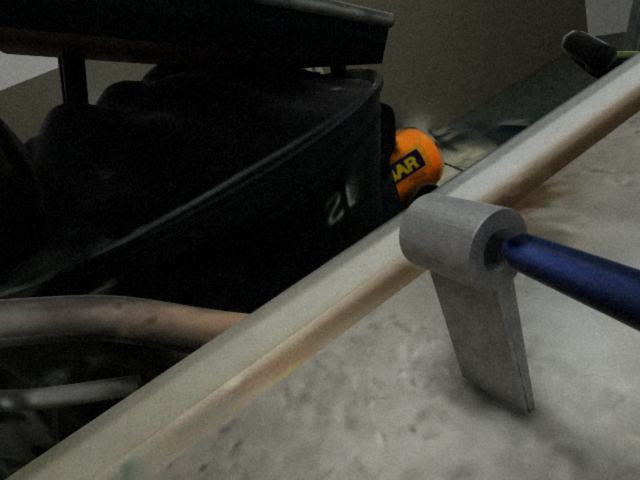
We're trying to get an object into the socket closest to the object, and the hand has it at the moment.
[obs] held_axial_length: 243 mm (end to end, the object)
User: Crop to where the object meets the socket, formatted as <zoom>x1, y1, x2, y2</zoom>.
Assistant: <zoom>410, 130, 640, 360</zoom>
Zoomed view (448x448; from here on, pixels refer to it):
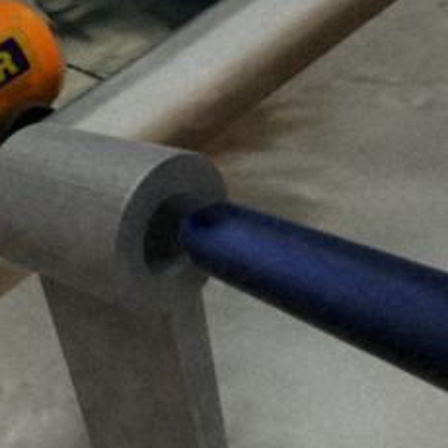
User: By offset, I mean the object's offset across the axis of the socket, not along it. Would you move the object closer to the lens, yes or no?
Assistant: Yes
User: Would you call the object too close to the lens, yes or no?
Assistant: No
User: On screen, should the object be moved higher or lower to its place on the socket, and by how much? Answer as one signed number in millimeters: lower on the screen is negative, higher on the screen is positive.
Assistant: -1.9 mm
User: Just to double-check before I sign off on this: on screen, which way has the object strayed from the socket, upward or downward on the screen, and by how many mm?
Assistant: Upward, 1.9 mm
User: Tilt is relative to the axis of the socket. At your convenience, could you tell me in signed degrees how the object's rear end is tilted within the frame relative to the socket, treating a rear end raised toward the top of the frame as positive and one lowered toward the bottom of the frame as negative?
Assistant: -4.8°
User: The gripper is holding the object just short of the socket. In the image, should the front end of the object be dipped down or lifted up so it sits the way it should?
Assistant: down
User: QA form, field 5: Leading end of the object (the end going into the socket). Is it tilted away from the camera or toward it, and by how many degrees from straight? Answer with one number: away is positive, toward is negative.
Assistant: 7.2°
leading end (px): (191, 227)
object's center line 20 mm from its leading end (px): (318, 277)
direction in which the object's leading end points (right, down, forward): [-0.37, -0.28, 0.89]
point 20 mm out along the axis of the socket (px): (314, 278)
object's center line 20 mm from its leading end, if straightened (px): (335, 267)
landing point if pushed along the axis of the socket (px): (185, 225)
